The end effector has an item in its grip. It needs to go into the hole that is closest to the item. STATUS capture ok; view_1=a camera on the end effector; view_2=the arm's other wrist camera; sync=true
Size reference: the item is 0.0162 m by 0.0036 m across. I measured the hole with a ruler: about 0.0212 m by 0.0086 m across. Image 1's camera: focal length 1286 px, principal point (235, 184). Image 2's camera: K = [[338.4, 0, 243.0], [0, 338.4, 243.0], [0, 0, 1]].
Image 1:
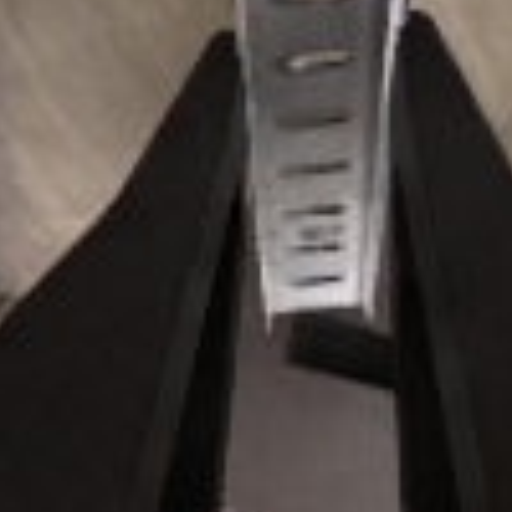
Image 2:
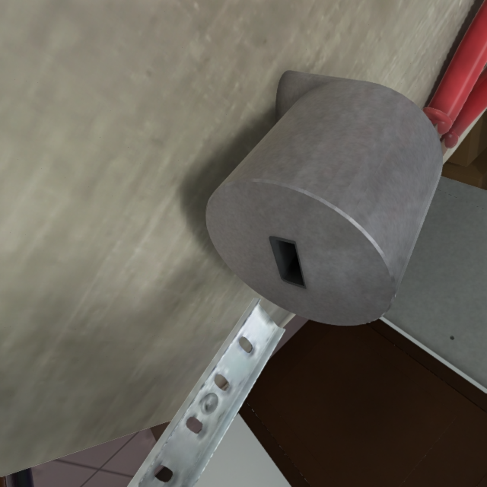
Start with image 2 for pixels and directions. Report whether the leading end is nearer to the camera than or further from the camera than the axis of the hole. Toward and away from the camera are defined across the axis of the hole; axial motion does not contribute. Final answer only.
Further
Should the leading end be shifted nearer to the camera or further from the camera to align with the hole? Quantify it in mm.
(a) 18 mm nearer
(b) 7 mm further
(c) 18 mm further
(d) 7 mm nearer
d
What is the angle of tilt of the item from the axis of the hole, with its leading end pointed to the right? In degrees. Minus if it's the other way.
1
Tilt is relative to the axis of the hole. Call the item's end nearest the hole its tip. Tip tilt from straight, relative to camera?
2° toward the camera.
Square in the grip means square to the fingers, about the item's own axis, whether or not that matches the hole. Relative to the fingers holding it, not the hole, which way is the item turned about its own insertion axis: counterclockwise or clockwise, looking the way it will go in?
Counterclockwise
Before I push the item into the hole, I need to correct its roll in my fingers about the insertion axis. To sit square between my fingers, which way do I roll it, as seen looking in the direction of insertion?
Clockwise
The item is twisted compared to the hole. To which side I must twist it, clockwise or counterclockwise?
Clockwise
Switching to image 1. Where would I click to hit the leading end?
(317, 316)
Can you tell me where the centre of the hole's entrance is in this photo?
(359, 355)
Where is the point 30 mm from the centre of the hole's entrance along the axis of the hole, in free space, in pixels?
(369, 302)
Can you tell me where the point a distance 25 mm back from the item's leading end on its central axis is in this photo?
(318, 258)
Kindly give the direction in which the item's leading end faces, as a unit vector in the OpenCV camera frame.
[0.06, 0.42, 0.91]
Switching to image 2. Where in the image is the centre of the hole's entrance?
(288, 263)
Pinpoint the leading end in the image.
(269, 313)
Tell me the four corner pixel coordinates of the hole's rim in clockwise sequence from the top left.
(270, 238), (294, 244), (304, 286), (282, 279)
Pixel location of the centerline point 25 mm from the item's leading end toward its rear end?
(226, 383)
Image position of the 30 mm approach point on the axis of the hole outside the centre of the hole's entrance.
(240, 338)
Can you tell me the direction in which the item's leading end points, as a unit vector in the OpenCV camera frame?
[0.54, -0.70, 0.47]
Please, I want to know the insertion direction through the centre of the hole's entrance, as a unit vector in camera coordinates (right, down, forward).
[0.52, -0.69, 0.50]
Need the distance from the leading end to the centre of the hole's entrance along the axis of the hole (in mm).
16
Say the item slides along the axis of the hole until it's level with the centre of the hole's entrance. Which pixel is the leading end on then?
(291, 277)
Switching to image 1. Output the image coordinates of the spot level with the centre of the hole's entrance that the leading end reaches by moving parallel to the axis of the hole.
(315, 343)
